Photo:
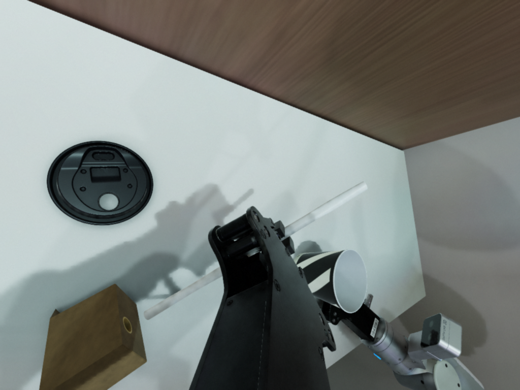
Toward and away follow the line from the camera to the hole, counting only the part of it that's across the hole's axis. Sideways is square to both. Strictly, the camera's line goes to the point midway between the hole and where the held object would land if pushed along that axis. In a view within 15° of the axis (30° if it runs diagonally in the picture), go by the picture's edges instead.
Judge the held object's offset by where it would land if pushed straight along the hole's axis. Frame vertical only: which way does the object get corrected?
Toward the top
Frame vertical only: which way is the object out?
Toward the bottom
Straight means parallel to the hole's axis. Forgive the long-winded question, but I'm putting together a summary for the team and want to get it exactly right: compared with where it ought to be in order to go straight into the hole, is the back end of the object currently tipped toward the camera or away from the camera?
Toward
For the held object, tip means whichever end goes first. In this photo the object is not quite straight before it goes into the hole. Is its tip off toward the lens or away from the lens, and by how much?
Away from the lens, 24°
